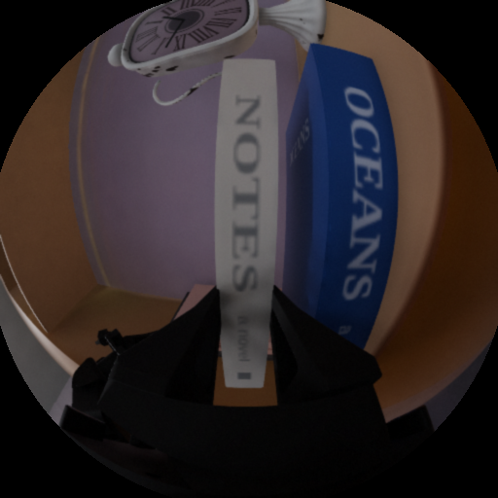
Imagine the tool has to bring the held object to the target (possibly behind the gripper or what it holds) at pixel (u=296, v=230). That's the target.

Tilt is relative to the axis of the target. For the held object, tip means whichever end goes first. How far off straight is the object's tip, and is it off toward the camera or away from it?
5°, away from the camera
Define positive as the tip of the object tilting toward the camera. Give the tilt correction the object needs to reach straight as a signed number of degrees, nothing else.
5
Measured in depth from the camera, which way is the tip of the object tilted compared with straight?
Away from the camera
